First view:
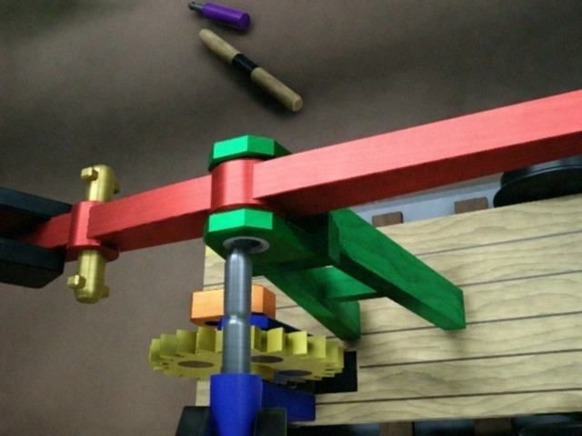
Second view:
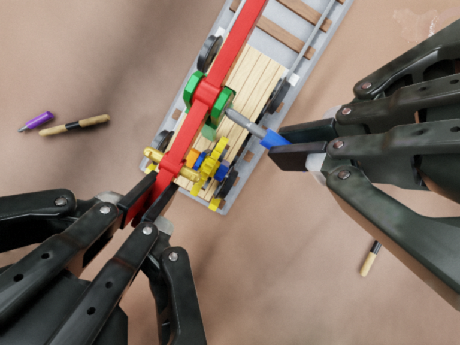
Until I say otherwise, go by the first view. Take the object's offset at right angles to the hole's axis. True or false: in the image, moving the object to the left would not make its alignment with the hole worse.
False

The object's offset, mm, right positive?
-1.9 mm

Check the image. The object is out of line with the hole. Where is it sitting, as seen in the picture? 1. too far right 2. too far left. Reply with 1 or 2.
2

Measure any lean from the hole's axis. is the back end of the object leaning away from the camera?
yes
